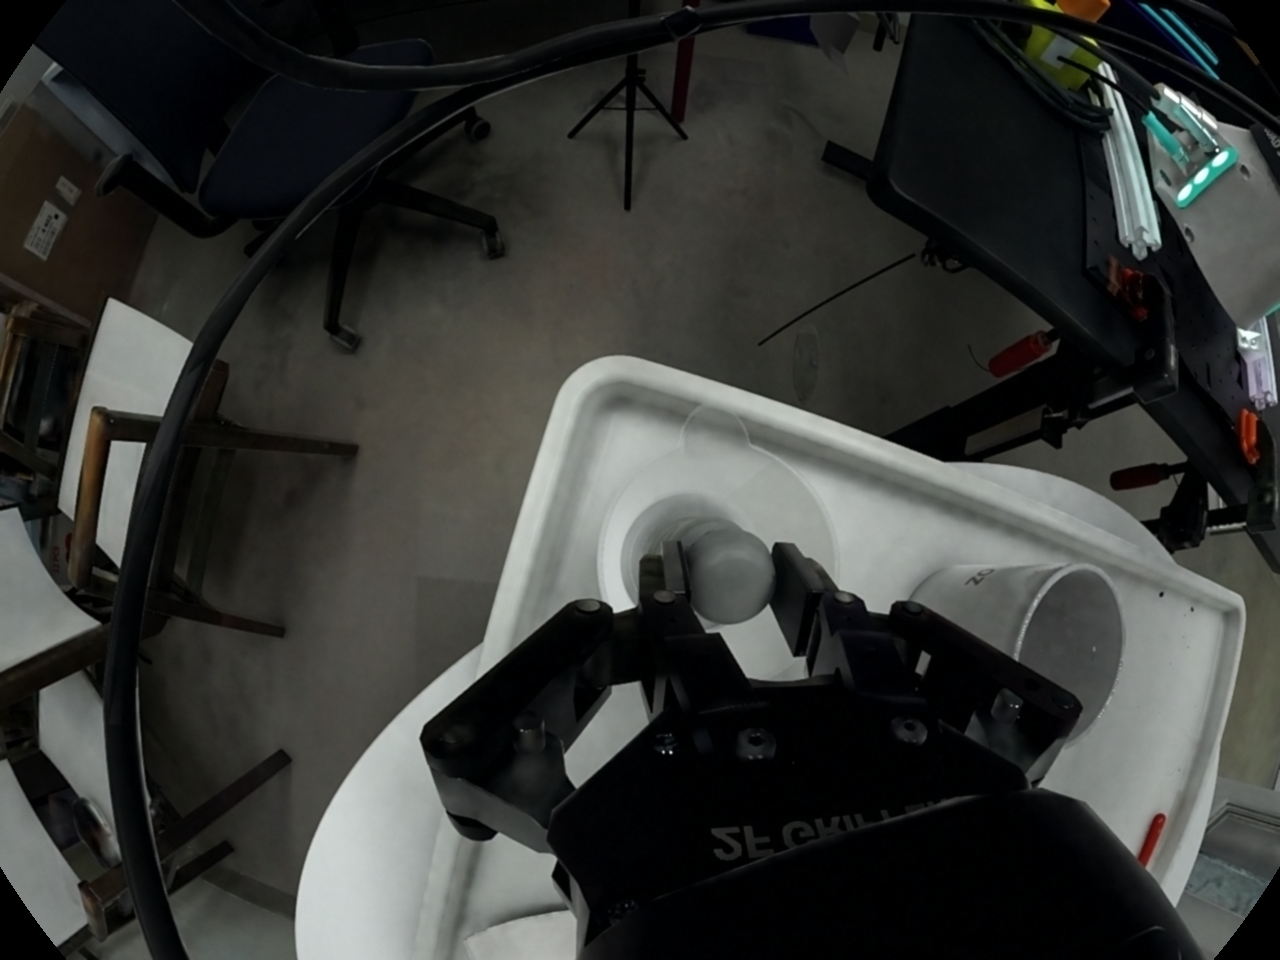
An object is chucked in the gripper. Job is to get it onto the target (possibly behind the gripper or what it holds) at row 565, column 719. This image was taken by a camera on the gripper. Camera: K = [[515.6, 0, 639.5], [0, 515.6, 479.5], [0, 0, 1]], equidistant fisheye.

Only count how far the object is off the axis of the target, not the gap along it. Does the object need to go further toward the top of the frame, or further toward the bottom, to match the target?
Further toward the top
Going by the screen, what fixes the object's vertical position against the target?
Bring it higher
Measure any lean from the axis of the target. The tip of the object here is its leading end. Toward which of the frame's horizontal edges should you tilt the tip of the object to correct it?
Toward the bottom edge
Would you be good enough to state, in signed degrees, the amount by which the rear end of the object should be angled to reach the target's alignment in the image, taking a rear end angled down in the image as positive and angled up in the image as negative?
-24°
